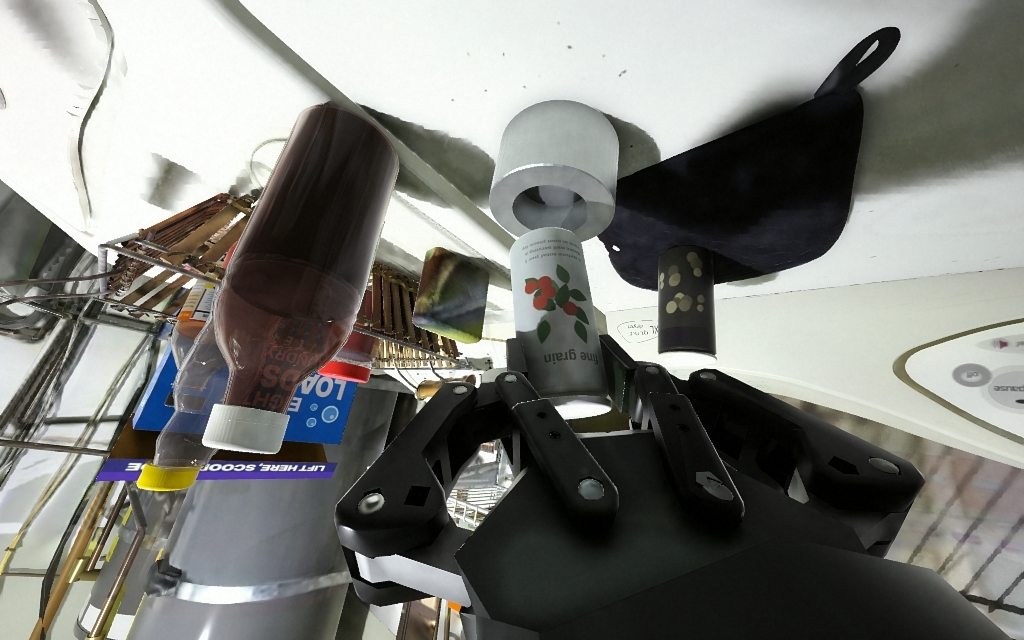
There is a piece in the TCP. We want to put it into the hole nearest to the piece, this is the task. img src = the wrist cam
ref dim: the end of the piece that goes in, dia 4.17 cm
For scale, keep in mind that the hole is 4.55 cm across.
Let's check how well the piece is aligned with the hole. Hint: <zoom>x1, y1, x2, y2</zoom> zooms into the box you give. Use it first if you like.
<zoom>400, 140, 760, 500</zoom>
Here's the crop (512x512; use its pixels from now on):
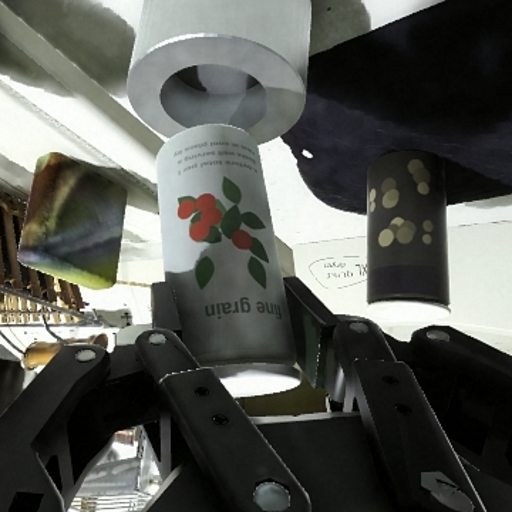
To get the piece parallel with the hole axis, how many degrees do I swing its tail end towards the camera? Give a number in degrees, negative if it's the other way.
-5
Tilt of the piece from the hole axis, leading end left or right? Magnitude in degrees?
Left, 12°
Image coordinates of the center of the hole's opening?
(213, 102)
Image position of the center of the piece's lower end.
(206, 155)
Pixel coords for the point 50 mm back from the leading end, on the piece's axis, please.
(219, 269)
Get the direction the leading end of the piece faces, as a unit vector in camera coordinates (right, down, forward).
[-0.05, -0.91, 0.41]
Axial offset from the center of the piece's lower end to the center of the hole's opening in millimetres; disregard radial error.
25.1 mm
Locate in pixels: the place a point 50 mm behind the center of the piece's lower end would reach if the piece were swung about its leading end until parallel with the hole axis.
(190, 272)
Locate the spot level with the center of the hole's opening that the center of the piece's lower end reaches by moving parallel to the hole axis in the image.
(213, 103)
